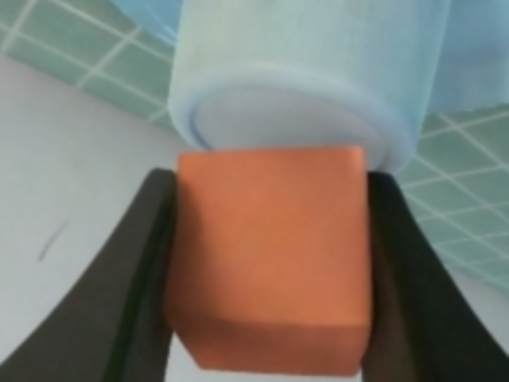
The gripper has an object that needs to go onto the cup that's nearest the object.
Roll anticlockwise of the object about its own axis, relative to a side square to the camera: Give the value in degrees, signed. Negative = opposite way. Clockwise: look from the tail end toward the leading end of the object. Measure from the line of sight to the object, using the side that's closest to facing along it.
6
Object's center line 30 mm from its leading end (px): (271, 335)
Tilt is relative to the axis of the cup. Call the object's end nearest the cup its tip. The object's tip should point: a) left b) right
b
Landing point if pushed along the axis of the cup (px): (289, 132)
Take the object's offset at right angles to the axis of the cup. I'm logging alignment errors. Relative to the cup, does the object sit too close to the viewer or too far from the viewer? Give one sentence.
It sits too close to the viewer.
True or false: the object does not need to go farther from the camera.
False
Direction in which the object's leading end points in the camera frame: [0.04, -0.88, 0.47]
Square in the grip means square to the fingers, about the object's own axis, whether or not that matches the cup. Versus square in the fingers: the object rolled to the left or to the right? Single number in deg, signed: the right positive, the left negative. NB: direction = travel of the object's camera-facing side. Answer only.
-8
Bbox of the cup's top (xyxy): [168, 69, 412, 190]
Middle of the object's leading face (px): (276, 196)
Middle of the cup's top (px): (288, 139)
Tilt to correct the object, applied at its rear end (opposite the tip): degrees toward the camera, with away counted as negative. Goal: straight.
-10°
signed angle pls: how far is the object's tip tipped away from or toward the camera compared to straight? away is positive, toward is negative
+10°
